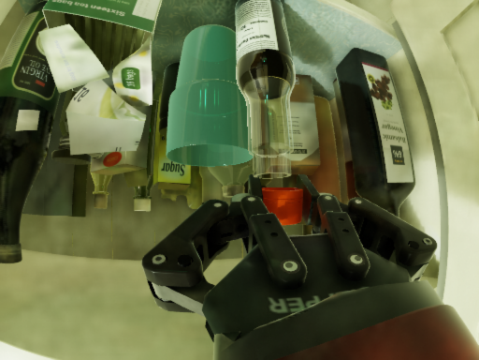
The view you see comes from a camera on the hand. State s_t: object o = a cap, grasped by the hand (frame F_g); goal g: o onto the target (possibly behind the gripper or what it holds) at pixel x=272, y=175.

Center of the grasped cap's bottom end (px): (280, 188)
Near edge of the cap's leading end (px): (280, 190)
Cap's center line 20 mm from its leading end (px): (279, 217)
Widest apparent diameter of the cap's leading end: 45 px
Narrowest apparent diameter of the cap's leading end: 3 px
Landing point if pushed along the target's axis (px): (279, 176)
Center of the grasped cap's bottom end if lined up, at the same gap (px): (272, 188)
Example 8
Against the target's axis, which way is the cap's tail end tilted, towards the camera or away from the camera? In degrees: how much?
Away, 10°
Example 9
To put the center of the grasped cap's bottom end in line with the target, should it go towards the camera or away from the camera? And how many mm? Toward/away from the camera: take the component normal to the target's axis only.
Hard to tell from this view: somewhere between 13.0 mm towards and 5.0 mm away. A closer look or another angle would help.
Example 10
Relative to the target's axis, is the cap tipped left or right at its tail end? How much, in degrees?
Left, 3°
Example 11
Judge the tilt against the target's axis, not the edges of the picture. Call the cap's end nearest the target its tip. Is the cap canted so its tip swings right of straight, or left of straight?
Right
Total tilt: 10°
